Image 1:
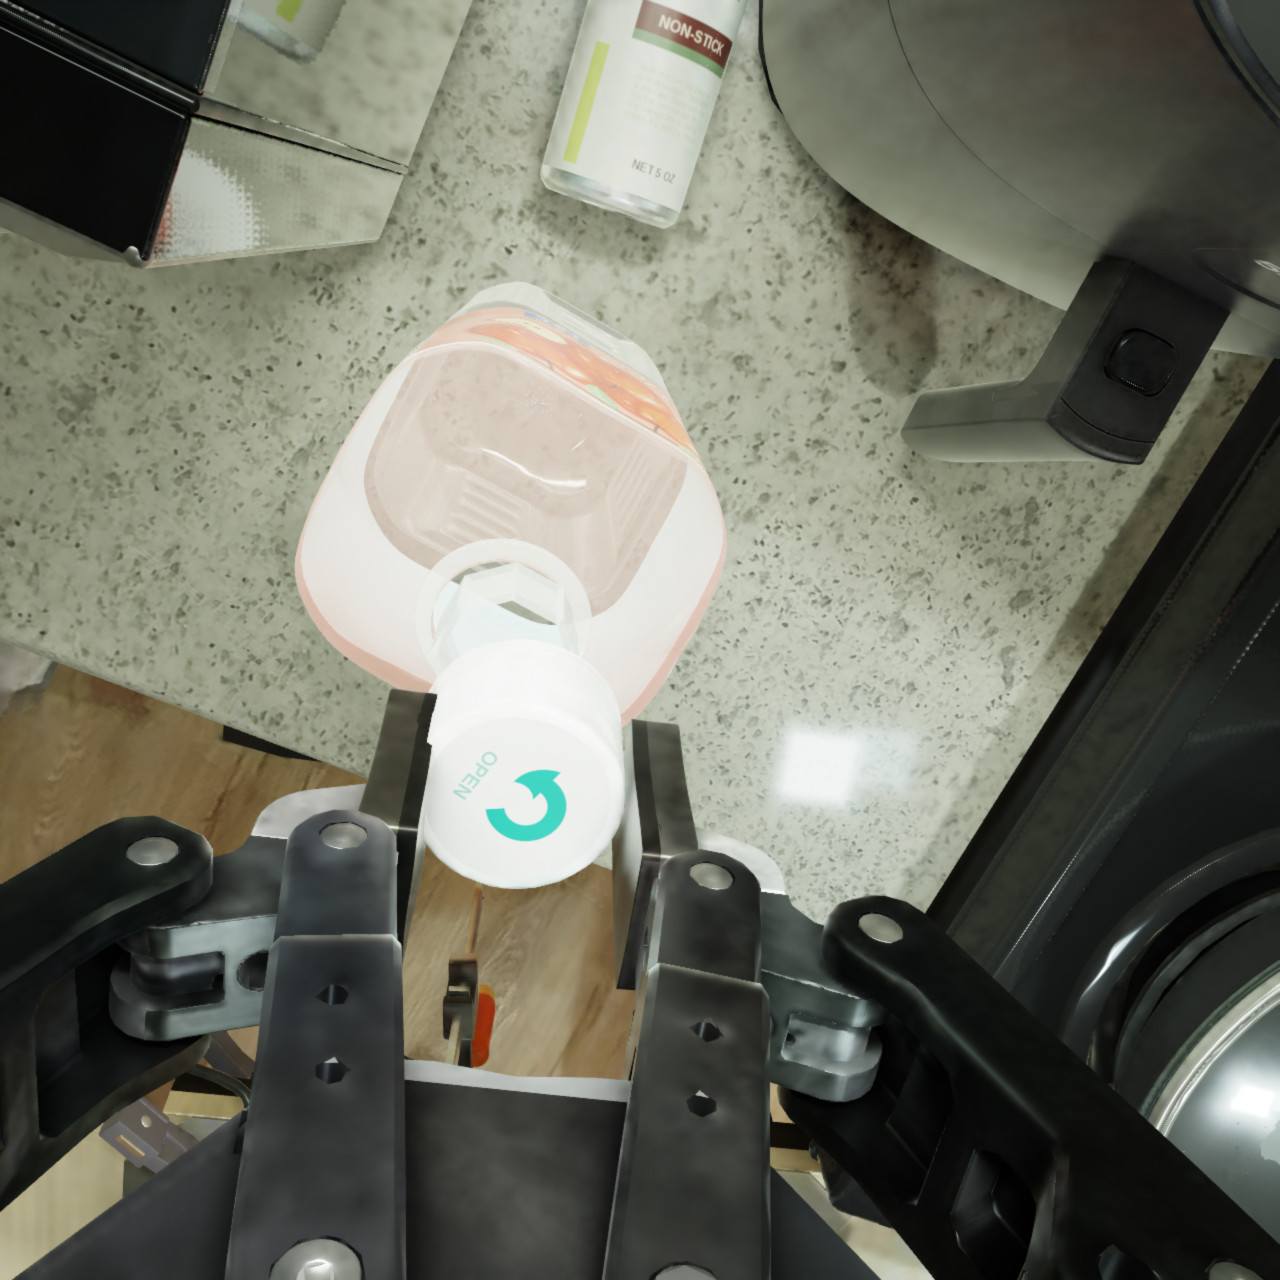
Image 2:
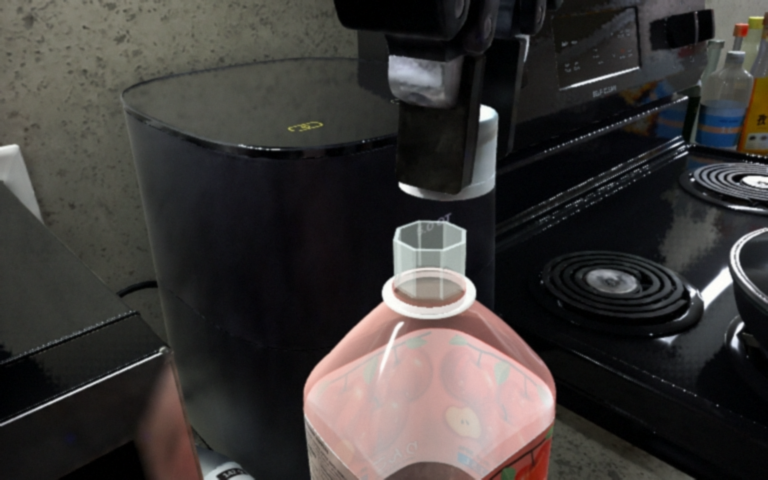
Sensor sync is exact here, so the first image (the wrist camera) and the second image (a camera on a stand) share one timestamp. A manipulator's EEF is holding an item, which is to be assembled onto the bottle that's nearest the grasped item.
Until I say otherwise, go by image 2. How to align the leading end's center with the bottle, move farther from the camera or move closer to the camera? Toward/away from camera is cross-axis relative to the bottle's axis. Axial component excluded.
Closer
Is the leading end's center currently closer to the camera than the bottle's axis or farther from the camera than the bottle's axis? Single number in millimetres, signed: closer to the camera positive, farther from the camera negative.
-2
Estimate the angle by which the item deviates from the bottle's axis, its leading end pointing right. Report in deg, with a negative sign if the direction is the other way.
-1
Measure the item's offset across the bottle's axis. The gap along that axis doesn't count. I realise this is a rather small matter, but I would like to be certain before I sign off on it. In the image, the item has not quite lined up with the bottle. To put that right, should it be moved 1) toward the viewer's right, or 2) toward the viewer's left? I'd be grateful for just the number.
2
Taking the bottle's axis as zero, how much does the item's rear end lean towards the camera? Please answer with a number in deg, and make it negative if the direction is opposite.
0
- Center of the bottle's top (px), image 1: (505, 663)
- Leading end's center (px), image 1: (522, 728)
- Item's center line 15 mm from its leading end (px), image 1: (518, 773)
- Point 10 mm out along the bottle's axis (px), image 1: (502, 686)
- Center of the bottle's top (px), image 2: (430, 235)
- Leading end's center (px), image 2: (446, 183)
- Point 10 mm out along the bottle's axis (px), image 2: (430, 206)
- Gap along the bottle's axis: 17 mm
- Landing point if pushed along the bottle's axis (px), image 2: (445, 232)
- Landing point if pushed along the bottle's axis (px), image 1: (525, 686)
